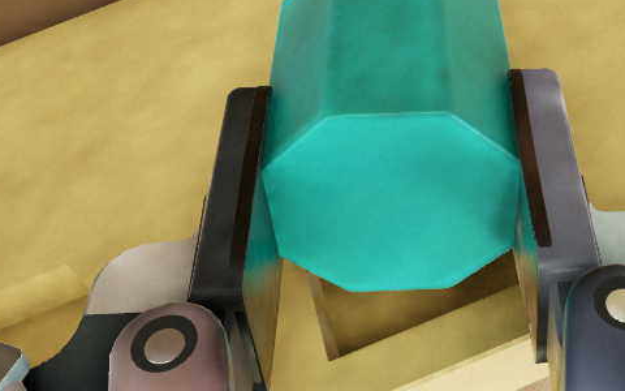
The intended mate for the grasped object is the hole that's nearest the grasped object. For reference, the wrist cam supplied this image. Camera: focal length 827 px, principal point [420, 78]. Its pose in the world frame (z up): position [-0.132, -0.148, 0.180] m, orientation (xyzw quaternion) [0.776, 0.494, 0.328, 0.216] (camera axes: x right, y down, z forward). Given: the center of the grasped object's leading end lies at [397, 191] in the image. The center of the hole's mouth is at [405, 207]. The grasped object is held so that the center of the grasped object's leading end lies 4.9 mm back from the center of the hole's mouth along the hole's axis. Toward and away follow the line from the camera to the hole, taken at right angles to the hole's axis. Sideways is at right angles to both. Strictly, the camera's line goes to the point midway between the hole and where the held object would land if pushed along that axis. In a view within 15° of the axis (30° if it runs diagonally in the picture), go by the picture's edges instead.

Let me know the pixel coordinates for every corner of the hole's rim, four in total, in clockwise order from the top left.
[278, 159], [467, 83], [560, 266], [328, 362]

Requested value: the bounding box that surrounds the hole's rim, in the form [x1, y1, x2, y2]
[278, 83, 560, 362]

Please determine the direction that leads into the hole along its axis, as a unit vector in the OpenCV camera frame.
[0.22, 0.66, 0.72]

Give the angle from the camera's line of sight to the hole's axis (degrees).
36°

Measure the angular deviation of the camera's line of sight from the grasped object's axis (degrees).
42°

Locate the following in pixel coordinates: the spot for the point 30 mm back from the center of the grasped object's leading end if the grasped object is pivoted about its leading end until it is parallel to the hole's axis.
[347, 77]

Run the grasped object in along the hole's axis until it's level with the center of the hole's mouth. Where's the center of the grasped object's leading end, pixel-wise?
[404, 206]

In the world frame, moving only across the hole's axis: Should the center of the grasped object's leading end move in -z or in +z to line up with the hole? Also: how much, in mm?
+z, 0.3 mm

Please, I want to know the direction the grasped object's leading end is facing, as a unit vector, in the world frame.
[0.95, -0.32, 0.06]

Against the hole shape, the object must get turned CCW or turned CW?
CCW

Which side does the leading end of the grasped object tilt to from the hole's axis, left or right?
left

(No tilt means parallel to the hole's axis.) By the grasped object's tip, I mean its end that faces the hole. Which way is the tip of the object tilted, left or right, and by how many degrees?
Left, 14 degrees

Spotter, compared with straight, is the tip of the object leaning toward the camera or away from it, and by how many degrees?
Toward the camera, 3°

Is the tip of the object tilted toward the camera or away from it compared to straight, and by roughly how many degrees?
Toward the camera, 3°

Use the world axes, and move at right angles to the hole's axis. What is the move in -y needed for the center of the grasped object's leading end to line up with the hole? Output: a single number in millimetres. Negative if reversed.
-0.2

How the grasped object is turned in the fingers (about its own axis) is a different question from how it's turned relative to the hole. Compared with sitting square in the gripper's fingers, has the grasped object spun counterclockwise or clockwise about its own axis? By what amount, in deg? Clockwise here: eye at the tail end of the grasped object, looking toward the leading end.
clockwise, 1°
